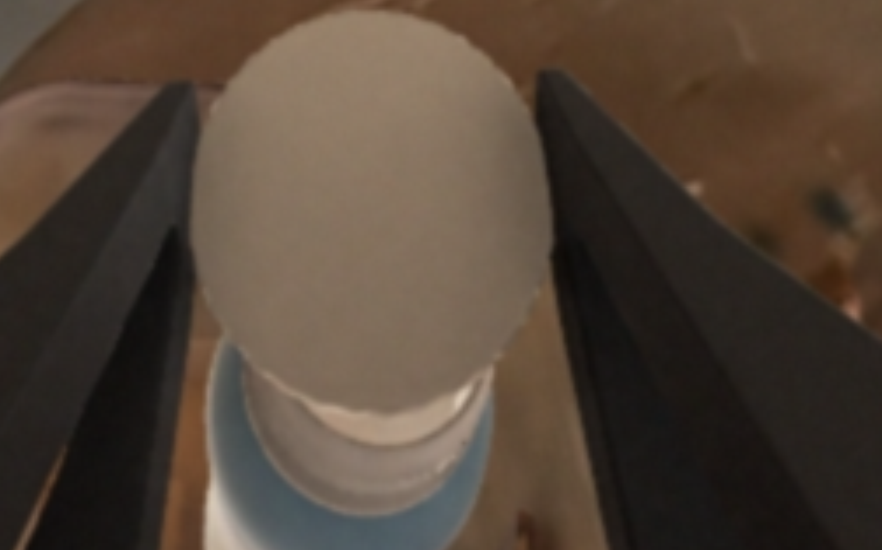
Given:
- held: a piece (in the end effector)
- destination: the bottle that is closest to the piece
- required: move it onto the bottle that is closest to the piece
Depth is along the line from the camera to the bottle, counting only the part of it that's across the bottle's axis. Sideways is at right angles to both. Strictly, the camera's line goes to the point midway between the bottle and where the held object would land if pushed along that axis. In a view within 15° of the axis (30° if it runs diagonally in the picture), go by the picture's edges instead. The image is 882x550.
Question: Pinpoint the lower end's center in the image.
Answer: [371, 211]

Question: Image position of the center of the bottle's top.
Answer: [380, 311]

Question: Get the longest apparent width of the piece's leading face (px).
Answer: 373

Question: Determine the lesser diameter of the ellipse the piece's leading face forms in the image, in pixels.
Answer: 332

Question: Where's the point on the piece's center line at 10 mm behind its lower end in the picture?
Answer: [369, 192]

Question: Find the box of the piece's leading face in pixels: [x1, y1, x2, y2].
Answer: [205, 46, 540, 417]

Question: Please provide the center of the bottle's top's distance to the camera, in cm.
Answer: 15.7 cm

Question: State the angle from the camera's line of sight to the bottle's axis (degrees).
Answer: 21

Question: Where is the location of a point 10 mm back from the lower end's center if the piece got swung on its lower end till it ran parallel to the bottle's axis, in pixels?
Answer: [382, 171]

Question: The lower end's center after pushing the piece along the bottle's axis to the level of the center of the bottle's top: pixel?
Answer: [341, 316]

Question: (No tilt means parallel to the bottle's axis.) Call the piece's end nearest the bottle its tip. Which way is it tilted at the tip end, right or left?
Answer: right

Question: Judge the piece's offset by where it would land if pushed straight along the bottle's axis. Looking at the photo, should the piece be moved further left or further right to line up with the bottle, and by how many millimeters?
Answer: Further right, 5.1 mm

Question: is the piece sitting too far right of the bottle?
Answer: no

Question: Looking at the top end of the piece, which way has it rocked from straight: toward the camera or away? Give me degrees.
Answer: Toward the camera, 16°

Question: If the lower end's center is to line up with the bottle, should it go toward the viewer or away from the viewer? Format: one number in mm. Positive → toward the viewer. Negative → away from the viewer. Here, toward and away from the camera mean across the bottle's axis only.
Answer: -2.9

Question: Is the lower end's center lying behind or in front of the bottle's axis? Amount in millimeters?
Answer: 2.9 mm in front
